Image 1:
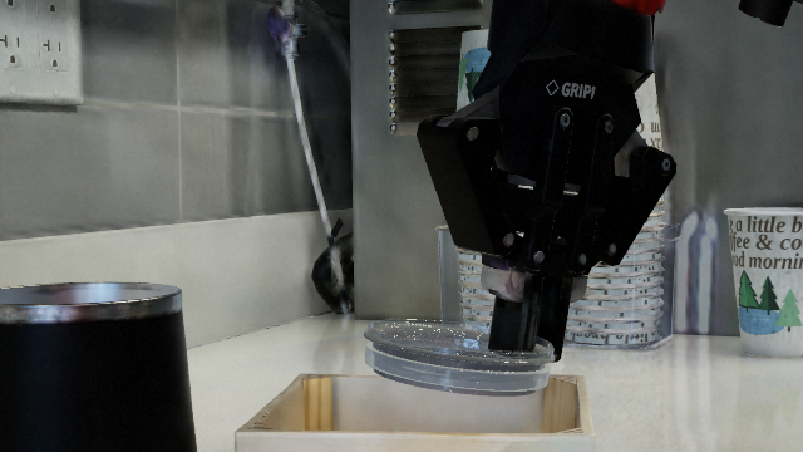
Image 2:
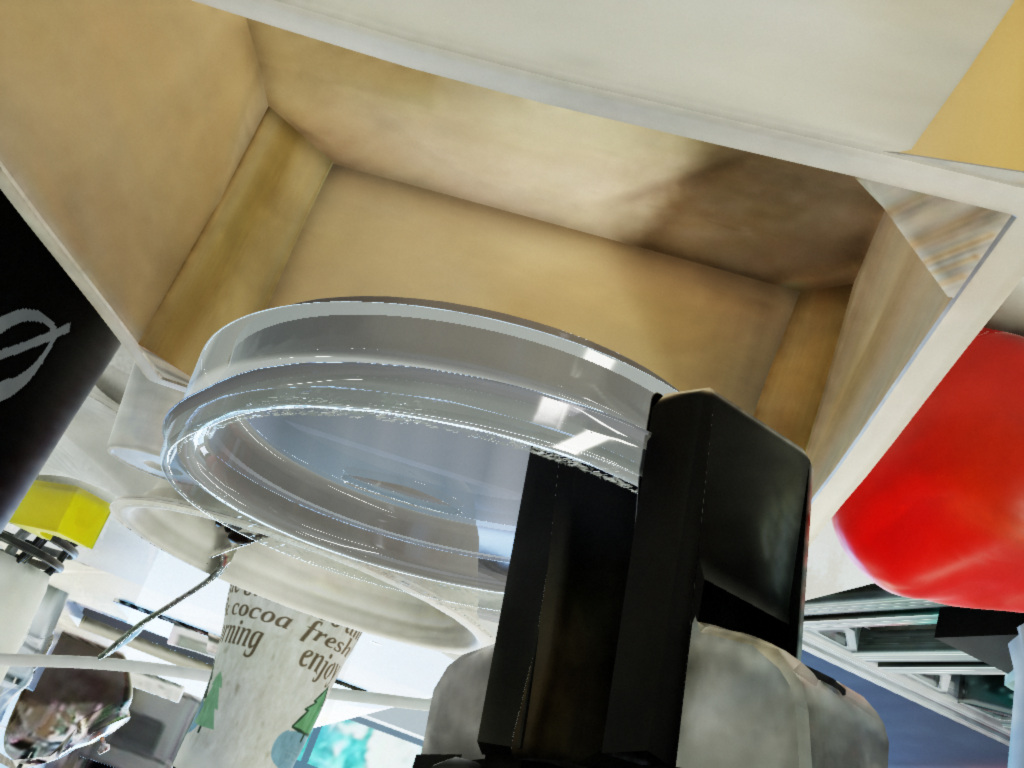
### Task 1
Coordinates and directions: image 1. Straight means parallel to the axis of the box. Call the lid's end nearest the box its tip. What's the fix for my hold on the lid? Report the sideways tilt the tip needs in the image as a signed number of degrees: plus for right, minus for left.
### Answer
7°
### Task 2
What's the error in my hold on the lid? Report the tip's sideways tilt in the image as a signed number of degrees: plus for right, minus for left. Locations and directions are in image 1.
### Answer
-7°
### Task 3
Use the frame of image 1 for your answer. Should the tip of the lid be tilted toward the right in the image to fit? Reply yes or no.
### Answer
yes
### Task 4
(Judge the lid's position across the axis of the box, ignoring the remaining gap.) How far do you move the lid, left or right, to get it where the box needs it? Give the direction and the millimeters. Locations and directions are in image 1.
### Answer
11.2 mm left
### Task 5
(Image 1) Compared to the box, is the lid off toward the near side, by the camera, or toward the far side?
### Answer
Toward the near side, 2.8 mm.
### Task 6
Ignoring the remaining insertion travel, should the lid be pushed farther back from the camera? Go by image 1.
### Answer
Yes.
